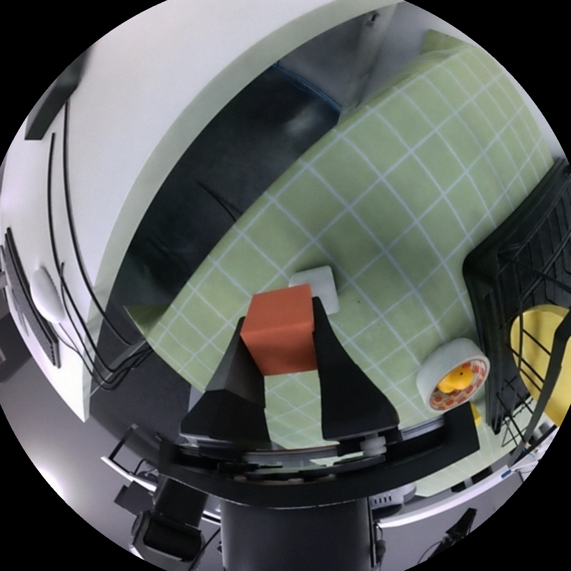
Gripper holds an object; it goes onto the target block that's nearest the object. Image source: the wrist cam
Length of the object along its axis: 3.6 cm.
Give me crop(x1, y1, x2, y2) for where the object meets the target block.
crop(200, 240, 350, 390)
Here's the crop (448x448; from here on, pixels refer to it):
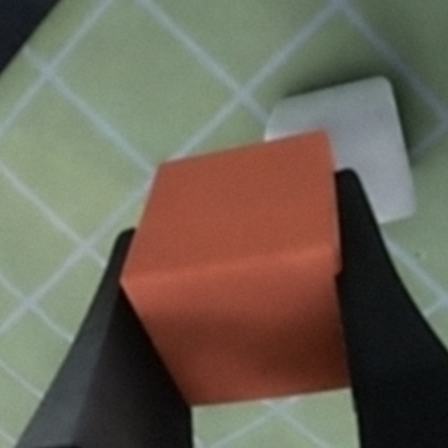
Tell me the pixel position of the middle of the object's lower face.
[262, 213]
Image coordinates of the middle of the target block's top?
[341, 176]
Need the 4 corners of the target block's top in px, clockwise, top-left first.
[263, 133], [392, 104], [415, 217], [294, 241]
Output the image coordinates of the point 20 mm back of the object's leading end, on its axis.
[257, 278]
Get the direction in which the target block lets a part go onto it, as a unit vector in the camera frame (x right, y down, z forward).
[0.14, -0.34, 0.93]
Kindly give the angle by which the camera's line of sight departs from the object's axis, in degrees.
37 deg
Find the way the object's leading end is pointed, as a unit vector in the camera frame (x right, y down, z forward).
[0.05, -0.50, 0.86]
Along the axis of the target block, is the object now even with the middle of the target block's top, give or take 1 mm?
no
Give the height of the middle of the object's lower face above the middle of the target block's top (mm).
28 mm
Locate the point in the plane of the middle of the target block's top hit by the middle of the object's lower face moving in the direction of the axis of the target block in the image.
[277, 162]
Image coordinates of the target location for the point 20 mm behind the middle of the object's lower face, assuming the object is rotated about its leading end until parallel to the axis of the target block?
[248, 263]
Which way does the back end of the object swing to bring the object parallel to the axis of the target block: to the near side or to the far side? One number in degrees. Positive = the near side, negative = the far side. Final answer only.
9
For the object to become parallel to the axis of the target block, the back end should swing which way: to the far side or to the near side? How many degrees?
near side, 9 deg
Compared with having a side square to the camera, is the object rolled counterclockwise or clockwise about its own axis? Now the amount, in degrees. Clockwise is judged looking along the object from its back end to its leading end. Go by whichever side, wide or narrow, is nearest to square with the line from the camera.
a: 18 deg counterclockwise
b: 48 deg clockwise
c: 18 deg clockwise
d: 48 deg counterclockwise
a
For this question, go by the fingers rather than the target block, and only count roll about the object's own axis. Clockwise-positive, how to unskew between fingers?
-6°
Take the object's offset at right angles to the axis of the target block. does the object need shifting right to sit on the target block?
yes
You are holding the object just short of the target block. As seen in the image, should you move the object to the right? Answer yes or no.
Yes
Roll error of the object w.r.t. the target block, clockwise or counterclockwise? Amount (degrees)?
clockwise, 2 deg
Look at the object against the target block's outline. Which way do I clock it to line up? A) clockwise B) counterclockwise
B
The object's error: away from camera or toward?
Toward the camera.
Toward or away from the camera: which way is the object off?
Toward the camera
